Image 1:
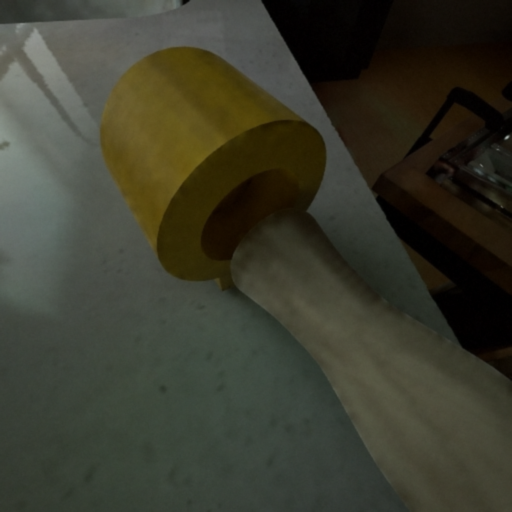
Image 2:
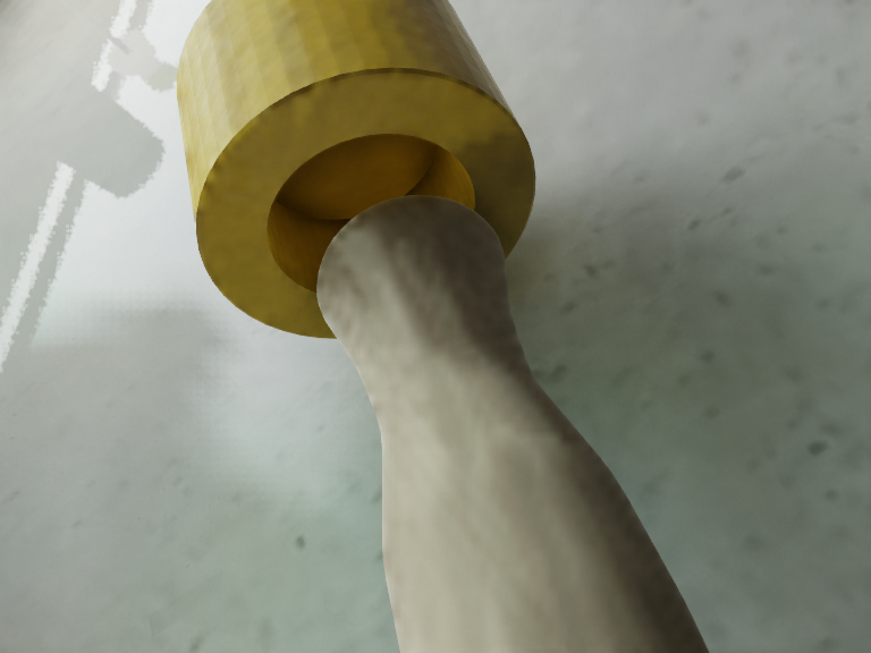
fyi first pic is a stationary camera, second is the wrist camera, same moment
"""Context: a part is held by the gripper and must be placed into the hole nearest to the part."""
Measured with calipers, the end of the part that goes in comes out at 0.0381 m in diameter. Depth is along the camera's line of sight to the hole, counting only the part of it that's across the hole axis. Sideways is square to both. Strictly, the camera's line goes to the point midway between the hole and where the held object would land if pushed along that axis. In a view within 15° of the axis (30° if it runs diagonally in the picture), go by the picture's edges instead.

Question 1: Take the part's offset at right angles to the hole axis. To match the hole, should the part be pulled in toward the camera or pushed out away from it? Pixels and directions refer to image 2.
Pulled in
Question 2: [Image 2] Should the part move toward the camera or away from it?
toward
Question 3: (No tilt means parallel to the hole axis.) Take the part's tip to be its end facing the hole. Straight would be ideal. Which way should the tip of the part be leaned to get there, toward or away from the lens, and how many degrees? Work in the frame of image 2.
Toward the lens, 5°
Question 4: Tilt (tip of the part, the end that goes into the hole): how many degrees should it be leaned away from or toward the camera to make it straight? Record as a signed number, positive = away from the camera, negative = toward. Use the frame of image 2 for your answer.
-5°
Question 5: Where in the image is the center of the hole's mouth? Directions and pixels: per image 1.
[253, 221]
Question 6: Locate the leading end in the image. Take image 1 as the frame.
[265, 243]
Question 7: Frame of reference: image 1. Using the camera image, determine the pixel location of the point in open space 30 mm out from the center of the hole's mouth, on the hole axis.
[307, 284]
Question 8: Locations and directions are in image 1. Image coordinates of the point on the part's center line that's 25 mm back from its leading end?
[311, 291]
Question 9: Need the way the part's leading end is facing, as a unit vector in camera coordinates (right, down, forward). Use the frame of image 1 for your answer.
[-0.60, -0.67, 0.43]
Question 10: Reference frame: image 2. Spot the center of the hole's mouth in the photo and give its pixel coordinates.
[373, 222]
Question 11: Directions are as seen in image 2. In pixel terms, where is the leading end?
[405, 262]
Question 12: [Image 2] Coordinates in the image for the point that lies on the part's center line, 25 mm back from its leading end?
[435, 345]
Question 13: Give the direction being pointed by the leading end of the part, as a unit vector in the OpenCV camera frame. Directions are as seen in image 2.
[-0.25, -0.66, 0.71]
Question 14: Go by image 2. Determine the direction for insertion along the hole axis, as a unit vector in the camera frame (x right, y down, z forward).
[-0.26, -0.72, 0.64]
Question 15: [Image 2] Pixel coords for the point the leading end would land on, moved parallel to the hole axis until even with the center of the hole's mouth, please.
[397, 239]
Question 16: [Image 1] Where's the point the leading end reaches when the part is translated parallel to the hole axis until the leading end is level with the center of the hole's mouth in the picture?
[255, 231]
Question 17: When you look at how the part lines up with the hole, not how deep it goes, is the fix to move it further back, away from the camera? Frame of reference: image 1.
No
